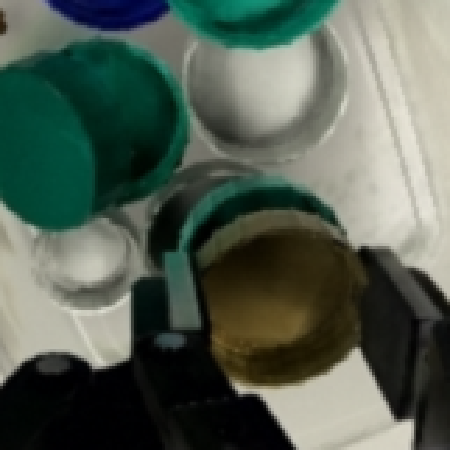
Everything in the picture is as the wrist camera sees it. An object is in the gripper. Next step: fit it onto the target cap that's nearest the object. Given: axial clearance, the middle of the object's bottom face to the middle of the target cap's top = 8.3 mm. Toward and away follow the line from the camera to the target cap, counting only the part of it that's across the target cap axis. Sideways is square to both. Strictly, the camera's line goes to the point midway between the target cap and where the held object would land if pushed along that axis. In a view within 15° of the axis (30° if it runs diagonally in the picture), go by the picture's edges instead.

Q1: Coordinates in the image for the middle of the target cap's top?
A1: [266, 270]
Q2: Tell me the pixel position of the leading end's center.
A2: [272, 286]
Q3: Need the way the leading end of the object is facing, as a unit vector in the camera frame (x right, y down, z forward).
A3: [-0.04, -0.37, 0.93]
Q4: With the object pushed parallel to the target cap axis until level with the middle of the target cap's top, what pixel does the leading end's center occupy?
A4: [266, 270]
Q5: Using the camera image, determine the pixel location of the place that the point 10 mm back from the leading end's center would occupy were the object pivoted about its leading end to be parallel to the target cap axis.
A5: [281, 307]
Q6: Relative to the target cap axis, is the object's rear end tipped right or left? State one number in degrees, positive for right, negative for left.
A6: -2
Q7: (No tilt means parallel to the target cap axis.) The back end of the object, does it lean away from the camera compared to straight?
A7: Yes
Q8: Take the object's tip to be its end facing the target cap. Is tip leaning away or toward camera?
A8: toward
